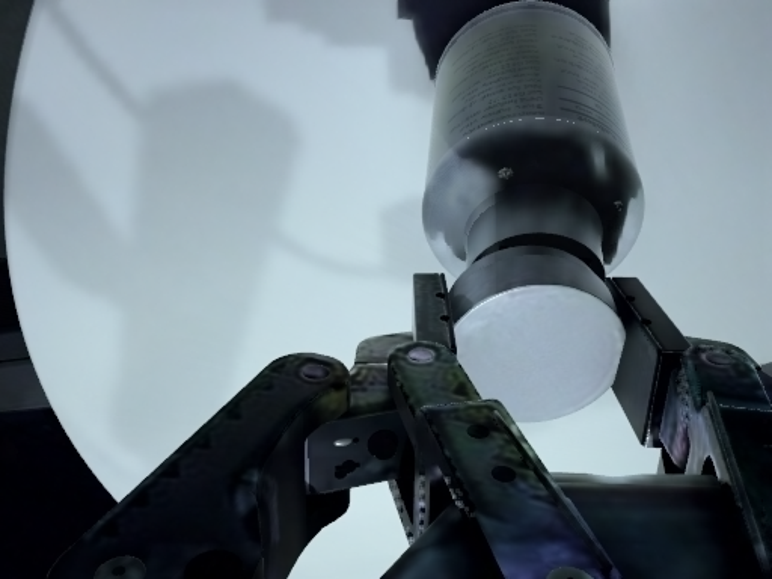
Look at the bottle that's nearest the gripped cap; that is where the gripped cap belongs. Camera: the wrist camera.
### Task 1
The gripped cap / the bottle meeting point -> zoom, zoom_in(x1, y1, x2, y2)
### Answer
zoom_in(400, 140, 690, 430)
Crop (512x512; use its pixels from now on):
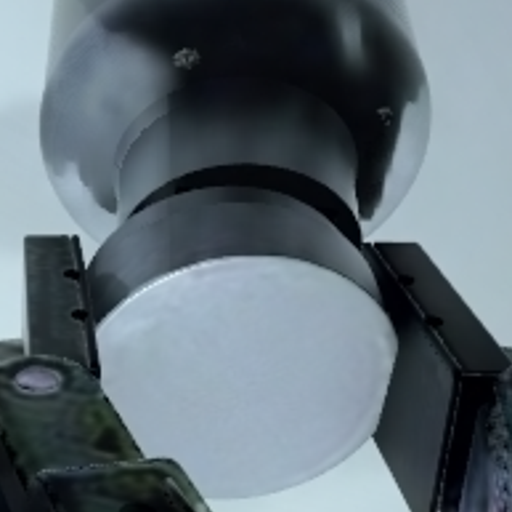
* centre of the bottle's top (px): [237, 255]
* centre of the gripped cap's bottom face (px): [216, 303]
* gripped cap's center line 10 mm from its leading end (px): [228, 352]
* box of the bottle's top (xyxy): [115, 163, 363, 336]
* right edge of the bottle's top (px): [364, 249]
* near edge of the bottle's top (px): [233, 163]
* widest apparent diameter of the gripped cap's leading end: 281 px
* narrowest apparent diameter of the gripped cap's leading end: 217 px
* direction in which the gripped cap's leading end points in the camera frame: [0.01, -0.59, 0.81]
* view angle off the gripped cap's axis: 38.9°
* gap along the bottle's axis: 6.0 mm
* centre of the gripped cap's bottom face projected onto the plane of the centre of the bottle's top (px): [215, 271]
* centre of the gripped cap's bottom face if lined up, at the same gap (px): [239, 288]
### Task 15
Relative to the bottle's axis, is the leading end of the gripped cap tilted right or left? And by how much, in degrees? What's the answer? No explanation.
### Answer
6.4° left
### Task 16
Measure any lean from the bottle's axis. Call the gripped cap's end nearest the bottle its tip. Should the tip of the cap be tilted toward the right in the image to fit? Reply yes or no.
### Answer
yes
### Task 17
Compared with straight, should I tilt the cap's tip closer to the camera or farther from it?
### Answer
Closer to the camera.
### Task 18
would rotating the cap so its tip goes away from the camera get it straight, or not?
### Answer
no
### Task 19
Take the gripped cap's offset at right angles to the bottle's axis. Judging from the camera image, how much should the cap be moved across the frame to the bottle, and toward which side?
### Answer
3.0 mm toward the right
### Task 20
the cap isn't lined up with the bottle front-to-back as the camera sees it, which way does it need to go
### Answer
forward, toward the camera
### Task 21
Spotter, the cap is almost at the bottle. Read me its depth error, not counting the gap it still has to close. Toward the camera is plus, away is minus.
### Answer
-2.7 mm
